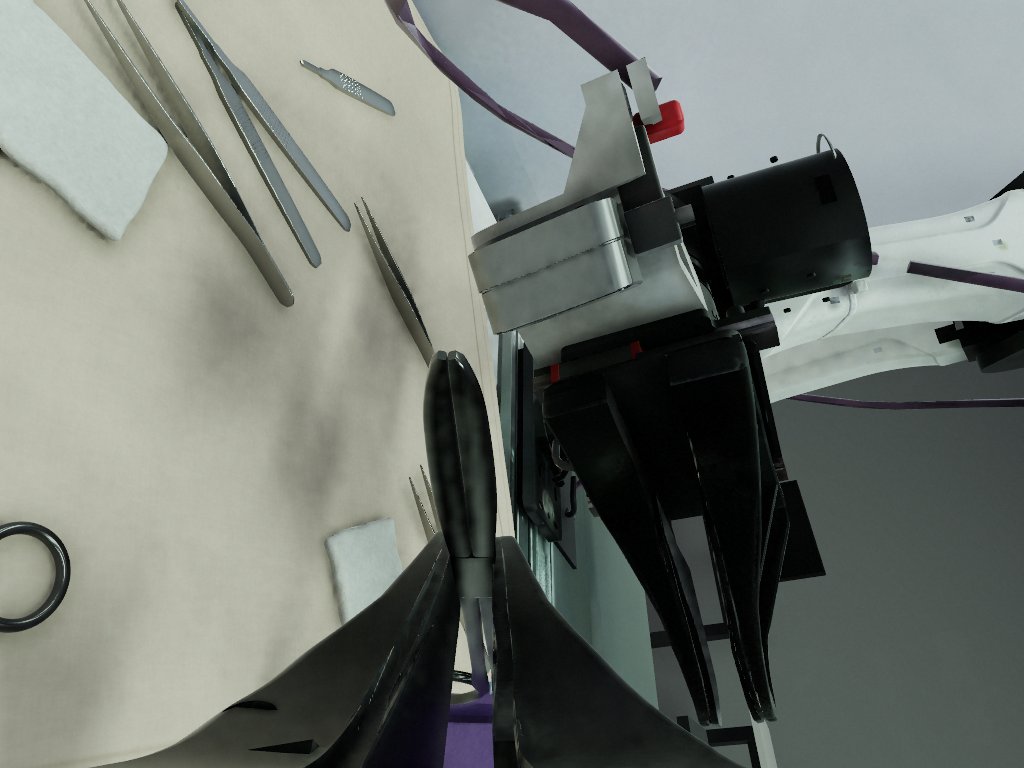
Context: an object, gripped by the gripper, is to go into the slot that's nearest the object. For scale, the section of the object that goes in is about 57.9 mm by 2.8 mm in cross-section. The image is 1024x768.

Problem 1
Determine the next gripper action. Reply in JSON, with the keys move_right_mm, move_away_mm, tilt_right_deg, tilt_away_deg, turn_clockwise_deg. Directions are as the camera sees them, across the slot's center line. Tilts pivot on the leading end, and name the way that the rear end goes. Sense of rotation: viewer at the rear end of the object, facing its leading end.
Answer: {"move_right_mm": -0.2, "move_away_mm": 4.7, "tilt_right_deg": 1, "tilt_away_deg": 3, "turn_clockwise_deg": 1}
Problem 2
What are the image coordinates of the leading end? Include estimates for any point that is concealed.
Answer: [492, 701]
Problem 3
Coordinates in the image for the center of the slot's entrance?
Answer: [491, 713]
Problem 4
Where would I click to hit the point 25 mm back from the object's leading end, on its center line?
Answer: [489, 678]
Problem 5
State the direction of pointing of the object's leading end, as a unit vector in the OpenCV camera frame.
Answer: [0.01, 0.62, 0.78]
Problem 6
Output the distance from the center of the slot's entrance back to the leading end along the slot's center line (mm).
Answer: 28.5
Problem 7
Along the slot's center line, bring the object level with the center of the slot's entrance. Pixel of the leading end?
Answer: [493, 728]
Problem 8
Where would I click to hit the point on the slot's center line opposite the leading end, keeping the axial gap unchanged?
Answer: [491, 685]
